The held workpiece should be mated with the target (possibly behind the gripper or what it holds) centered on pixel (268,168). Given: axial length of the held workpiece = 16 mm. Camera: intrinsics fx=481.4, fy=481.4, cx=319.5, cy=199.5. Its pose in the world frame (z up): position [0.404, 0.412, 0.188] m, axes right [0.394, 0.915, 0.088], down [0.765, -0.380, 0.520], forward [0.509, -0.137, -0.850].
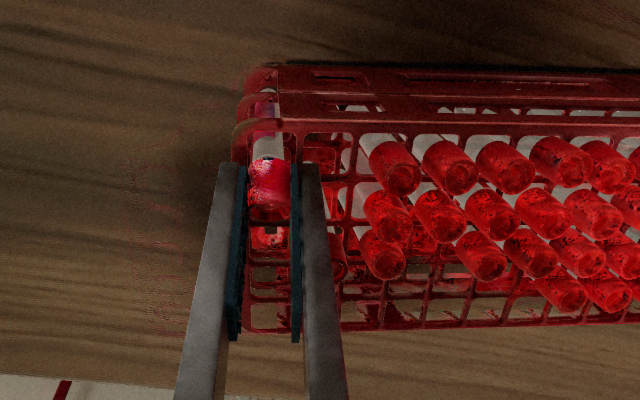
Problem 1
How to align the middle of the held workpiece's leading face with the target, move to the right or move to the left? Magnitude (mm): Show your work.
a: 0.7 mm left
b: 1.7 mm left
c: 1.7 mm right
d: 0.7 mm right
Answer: Leading end at [270, 169], target at [268, 168]
Gap along the axis ≈ 4.9 mm
Pushed straight on, it lands at [270, 162]
Its miss has a component of 2.0 px to the right
Scale that way ≈ 2.93 px/mm
Offset = 2.0 / 2.93 = 0.7 mm
So: a

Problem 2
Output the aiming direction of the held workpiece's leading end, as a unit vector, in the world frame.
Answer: [-0.42, 0.23, -0.88]

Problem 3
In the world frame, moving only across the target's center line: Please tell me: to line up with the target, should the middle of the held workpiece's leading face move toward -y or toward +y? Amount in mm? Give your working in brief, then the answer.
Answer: Move to the right ≈ -0.7 mm, along [0.45, 0.89, 0.00]
Move further from the camera ≈ 2.2 mm, along [0.89, -0.45, 0.00]
y: -0.7 × 0.89 + 2.2 × -0.45 = -1.6 mm
So: 1.6 mm -y

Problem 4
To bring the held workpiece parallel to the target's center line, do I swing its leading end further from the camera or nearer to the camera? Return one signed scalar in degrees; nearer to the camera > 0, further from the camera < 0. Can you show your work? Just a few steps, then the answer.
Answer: Leading end at [270, 169]
10 mm back along its center line: [269, 195]
If it were straight, that would be at [270, 184]
The difference has a component of 12.8 px further from the camera
At about 2.71 px/mm, that's 12.8 / 2.71 = 4.7 mm
Its back end leans asin(4.7 / 10) = 28° that way, so its leading end points nearer to the camera
So: -28

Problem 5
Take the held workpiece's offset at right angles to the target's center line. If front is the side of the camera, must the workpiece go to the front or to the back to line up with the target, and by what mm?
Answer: To the back, 2.2 mm.

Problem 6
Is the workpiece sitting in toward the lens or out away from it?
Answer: in

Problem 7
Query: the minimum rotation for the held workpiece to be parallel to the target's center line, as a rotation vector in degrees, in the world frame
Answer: [-13, -25, 0]

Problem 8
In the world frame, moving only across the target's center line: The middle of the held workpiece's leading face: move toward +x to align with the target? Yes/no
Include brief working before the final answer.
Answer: Move to the right ≈ -0.7 mm, along [0.45, 0.89, 0.00]
Move further from the camera ≈ 2.2 mm, along [0.89, -0.45, 0.00]
x: -0.7 × 0.45 + 2.2 × 0.89 = 1.6 mm
So: yes
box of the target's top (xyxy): [251, 153, 284, 182]
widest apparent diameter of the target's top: 33 px
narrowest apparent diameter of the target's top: 29 px
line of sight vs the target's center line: 28 deg
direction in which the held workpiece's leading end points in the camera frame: [-0.04, -0.86, 0.51]
